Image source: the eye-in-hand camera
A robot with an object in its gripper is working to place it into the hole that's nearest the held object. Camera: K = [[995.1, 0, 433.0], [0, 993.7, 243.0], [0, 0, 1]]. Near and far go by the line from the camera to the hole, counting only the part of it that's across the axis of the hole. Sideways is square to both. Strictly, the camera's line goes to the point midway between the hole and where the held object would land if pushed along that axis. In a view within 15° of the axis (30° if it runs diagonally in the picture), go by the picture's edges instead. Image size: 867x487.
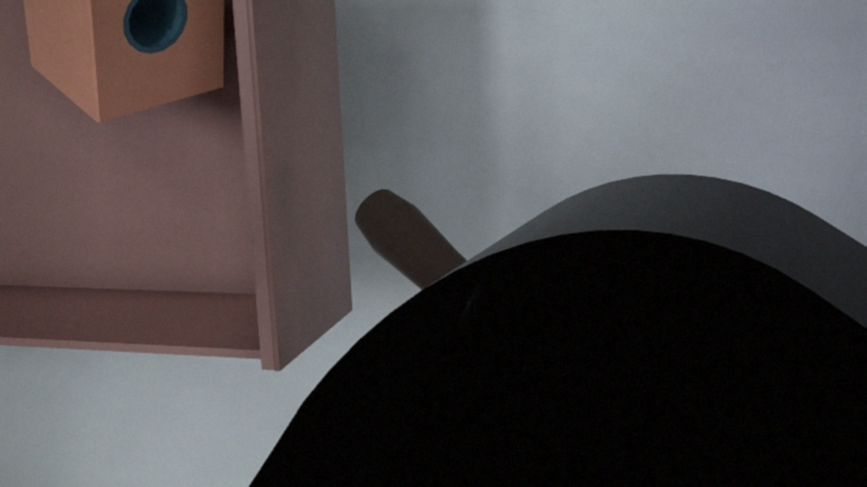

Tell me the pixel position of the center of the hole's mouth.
[156, 19]

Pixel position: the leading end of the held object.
[374, 209]

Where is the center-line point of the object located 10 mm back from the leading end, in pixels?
[420, 252]

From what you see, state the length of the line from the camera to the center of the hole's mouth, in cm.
16.6 cm

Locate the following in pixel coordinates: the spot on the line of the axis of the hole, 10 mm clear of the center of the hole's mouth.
[191, 44]

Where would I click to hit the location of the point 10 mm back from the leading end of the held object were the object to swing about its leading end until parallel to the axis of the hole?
[423, 245]

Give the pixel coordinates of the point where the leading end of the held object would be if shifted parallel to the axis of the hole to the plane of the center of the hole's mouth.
[177, 63]

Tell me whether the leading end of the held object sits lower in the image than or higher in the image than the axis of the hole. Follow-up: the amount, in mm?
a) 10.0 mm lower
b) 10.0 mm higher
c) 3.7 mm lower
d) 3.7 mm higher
c

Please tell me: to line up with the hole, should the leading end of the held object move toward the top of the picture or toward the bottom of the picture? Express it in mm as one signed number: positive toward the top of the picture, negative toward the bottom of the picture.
3.7

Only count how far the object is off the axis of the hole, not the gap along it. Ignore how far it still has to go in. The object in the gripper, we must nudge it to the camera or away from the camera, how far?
To the camera, 8.5 mm.

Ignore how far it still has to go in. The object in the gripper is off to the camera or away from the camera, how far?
Away from the camera, 8.5 mm.

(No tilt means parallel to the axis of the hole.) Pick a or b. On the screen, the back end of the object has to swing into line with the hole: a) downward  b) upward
b

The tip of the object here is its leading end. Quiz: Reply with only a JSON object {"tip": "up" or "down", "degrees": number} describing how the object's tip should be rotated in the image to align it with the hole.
{"tip": "down", "degrees": 6}
